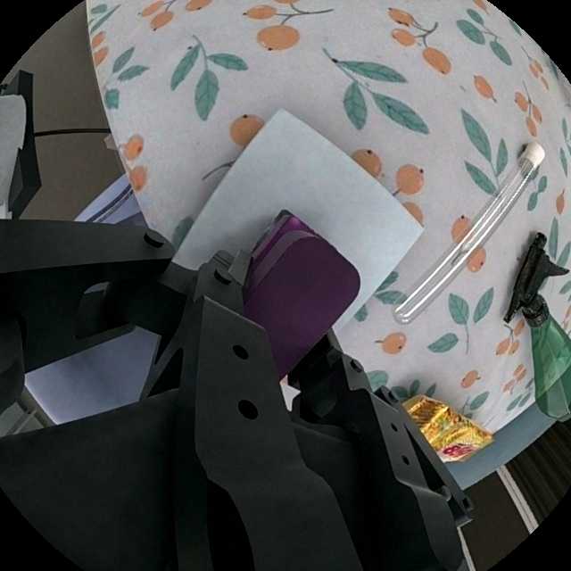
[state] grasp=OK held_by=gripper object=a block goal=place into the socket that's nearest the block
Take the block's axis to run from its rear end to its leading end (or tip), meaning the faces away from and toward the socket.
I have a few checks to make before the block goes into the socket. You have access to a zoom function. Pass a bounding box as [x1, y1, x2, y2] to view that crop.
[160, 200, 390, 430]
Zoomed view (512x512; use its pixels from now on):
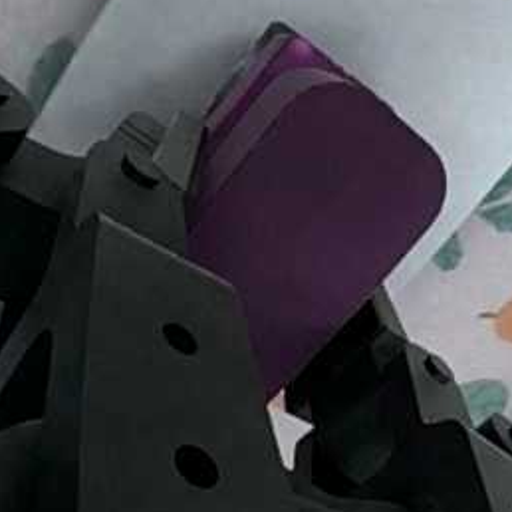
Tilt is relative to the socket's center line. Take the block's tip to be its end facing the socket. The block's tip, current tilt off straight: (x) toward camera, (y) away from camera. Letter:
y
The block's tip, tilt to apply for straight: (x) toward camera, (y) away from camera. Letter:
x
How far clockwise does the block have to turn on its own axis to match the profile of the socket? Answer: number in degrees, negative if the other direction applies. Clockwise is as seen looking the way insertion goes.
-2
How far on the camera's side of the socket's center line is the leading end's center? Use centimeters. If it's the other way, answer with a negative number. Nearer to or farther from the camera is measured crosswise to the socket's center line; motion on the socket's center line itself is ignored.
-0.05
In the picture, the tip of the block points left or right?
left
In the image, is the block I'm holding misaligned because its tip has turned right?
No
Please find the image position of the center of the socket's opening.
x=249, y=180
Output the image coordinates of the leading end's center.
x=246, y=195
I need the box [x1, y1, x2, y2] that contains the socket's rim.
[114, 16, 399, 317]
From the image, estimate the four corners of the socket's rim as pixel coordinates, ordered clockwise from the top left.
x=275, y=16, x=399, y=113, x=229, y=317, x=114, y=241
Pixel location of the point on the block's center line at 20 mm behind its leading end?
x=254, y=231
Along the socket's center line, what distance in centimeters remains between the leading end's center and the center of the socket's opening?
0.93 cm
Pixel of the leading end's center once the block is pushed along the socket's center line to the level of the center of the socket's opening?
x=248, y=182
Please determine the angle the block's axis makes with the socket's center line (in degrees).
8
